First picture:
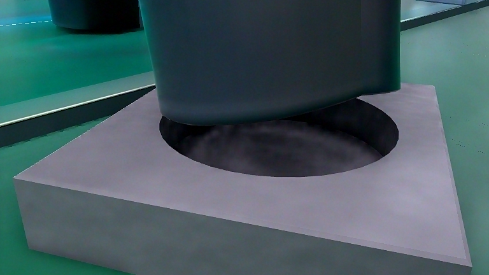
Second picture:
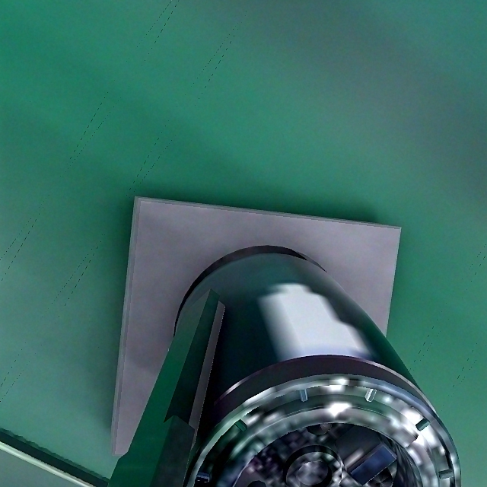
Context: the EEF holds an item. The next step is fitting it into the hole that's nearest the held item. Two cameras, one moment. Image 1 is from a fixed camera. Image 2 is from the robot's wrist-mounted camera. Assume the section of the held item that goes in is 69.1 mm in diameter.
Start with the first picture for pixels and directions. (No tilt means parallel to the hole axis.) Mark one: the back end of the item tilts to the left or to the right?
left
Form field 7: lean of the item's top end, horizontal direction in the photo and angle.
Left, 8°
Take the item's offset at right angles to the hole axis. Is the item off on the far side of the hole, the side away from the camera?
Yes
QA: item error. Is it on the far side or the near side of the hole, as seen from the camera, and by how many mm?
Far side, 0.7 mm
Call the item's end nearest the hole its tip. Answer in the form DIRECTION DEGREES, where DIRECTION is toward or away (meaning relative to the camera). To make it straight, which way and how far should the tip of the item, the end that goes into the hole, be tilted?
away 9
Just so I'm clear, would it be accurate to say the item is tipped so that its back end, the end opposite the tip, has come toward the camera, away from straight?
No
